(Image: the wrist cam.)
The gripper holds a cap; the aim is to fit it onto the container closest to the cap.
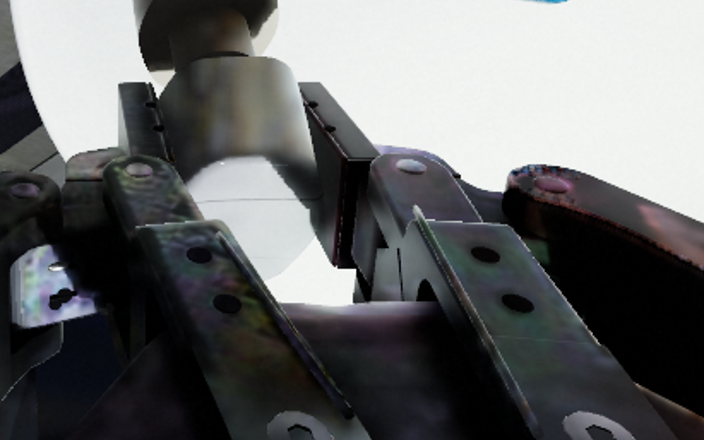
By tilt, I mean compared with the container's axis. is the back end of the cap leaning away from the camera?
no

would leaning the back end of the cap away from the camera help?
yes

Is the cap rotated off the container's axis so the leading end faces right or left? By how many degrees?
right, 1 degree

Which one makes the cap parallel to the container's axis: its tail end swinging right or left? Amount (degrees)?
right, 1 degree

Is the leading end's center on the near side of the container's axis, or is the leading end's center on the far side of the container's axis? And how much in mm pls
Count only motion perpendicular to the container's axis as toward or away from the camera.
near side, 2 mm

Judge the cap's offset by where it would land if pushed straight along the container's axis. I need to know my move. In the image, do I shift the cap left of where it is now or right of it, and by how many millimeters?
Right of it, 2 mm

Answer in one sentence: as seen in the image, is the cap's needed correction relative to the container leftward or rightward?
Its needed correction is rightward.

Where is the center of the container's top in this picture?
[218, 76]

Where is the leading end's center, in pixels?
[222, 130]

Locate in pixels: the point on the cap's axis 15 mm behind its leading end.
[235, 193]

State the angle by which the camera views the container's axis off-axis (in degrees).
56 degrees

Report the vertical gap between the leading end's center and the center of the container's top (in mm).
15 mm

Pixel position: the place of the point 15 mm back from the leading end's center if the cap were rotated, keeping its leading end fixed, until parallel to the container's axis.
[236, 196]

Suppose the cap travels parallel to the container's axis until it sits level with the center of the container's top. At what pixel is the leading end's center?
[210, 72]
